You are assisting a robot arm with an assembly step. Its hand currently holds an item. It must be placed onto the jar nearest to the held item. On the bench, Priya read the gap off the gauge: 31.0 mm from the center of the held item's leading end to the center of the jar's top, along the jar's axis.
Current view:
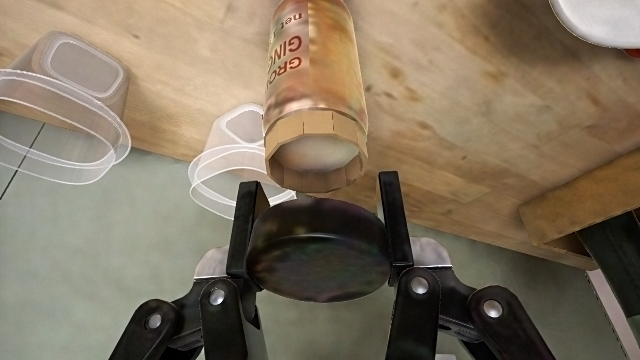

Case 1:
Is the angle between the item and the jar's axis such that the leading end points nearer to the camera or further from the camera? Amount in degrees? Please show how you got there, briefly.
Leading end at [320, 237]
10 mm back along its center line: [319, 262]
If it were straight, that would be at [321, 264]
The difference has a component of 1.3 px nearer to the camera
At about 1.01 px/mm, that's 1.3 / 1.01 = 1.3 mm
Its rear end leans asin(1.3 / 10) = 7° that way, so its leading end points further from the camera
So: 7° further

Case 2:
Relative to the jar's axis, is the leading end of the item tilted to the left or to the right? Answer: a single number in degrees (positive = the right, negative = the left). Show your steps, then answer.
Leading end at [320, 237]
10 mm back along its center line: [319, 262]
If it were straight, that would be at [321, 264]
The difference has a component of 2.4 px to the left
At about 2.92 px/mm, that's 2.4 / 2.92 = 0.8 mm
Its rear end leans asin(0.8 / 10) = 5° that way, so its leading end points to the right
So: 5

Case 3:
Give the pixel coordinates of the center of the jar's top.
[316, 166]

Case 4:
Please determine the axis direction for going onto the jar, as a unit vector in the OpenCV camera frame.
[-0.05, -0.83, 0.55]

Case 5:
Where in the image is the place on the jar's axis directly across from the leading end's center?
[320, 236]

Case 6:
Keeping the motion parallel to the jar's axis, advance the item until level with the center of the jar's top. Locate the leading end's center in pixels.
[316, 167]
